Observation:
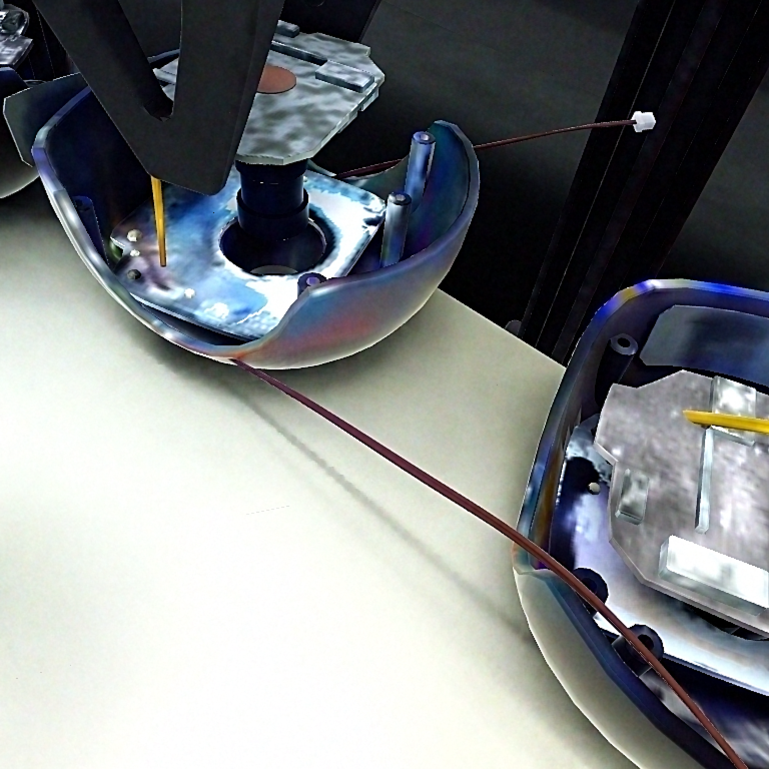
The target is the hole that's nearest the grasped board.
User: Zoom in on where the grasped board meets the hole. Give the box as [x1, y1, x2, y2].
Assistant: [80, 40, 460, 420]
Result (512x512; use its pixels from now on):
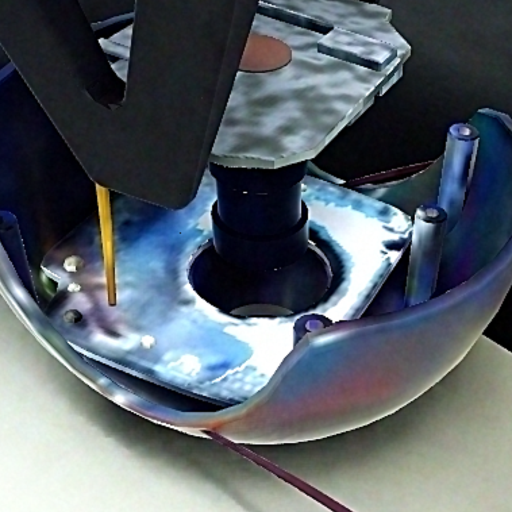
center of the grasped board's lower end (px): (261,243)
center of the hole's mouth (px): (260,270)
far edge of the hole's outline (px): (259,227)
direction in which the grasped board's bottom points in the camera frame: [-0.09, 0.64, 0.77]
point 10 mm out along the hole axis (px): (259,219)
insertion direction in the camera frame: [-0.11, 0.64, 0.76]
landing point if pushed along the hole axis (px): (261,244)
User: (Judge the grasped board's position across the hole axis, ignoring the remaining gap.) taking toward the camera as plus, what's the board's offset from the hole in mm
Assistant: -7.0 mm
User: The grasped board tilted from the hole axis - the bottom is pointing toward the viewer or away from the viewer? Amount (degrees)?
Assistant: away, 0.5°
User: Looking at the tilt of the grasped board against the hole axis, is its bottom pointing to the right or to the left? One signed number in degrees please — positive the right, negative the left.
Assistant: 0.9
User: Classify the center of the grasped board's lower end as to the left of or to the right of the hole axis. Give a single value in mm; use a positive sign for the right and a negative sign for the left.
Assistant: 0.2
